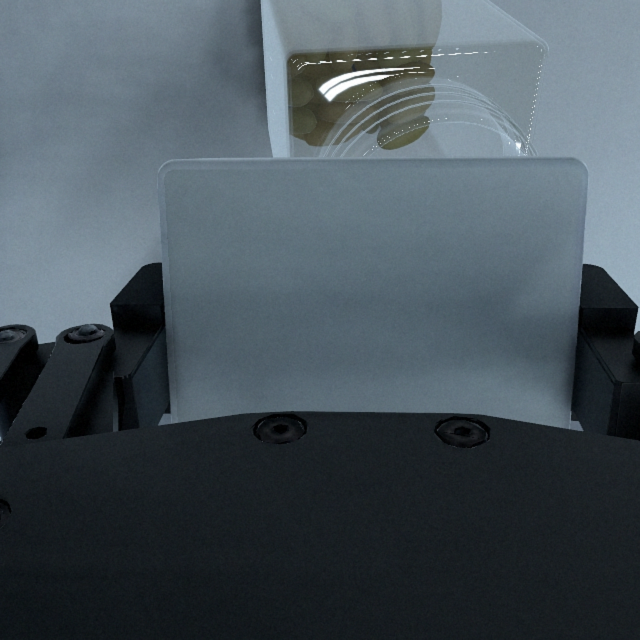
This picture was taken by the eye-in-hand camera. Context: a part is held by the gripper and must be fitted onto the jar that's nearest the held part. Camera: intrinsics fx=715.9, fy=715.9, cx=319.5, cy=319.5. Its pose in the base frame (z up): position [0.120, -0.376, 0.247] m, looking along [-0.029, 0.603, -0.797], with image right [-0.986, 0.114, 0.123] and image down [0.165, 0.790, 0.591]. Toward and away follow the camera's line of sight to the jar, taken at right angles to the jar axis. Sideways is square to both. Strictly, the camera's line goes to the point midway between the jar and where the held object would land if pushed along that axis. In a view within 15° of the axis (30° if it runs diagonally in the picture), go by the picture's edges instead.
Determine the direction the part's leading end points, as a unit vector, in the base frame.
[-0.14, 0.41, -0.90]

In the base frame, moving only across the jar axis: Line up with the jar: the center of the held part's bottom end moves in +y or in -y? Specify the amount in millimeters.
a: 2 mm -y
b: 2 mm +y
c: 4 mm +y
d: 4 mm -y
a

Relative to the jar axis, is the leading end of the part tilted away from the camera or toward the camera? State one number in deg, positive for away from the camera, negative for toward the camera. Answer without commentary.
26

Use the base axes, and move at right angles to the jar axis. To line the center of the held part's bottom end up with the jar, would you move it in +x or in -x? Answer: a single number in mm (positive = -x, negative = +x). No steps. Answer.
19

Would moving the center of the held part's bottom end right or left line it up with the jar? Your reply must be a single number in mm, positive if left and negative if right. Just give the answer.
-19

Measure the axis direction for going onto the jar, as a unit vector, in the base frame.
[0.00, 0.00, -1.00]
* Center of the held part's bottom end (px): (368, 325)
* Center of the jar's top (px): (438, 224)
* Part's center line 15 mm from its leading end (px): (367, 347)
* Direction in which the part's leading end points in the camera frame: [0.07, -0.23, 0.97]
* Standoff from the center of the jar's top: 26 mm
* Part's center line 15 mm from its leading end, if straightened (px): (385, 381)
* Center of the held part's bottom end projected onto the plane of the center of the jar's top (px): (345, 247)
